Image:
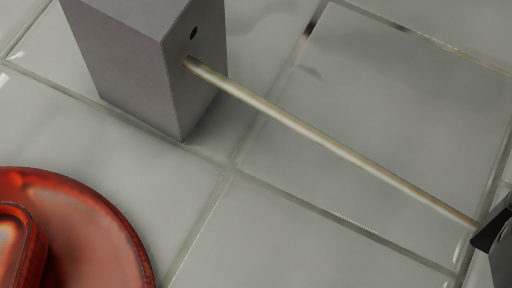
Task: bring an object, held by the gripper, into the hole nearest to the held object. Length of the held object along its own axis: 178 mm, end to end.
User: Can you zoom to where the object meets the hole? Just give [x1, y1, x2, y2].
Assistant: [130, 0, 280, 150]
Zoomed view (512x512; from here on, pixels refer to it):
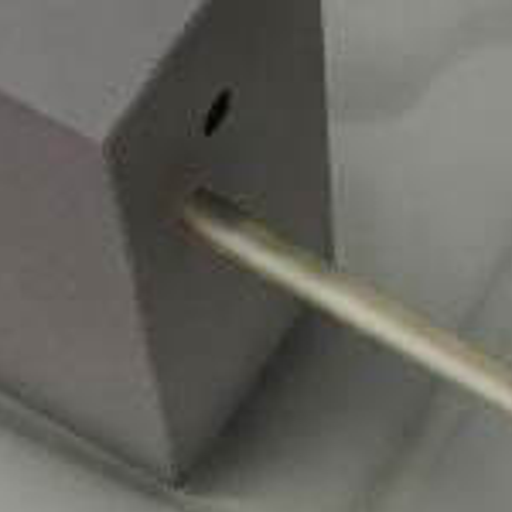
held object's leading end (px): (189, 206)
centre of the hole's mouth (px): (217, 113)
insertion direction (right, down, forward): [-0.87, -0.47, 0.17]
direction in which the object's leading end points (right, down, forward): [-0.86, -0.50, 0.11]
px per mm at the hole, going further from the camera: 3.1
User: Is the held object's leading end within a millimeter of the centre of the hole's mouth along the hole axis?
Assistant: no
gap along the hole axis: 2.7 mm
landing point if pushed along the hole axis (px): (167, 194)
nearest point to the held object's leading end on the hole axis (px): (239, 125)
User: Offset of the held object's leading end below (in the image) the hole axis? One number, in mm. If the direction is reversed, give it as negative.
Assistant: 9.7
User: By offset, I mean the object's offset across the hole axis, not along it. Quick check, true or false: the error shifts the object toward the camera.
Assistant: True
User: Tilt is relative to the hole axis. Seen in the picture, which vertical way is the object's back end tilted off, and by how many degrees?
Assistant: Down, 2.0°
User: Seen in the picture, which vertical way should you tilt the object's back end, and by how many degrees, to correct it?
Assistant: Up, 2.0°
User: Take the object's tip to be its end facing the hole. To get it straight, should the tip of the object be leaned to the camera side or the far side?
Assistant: Lean it 3.6° to the far side.
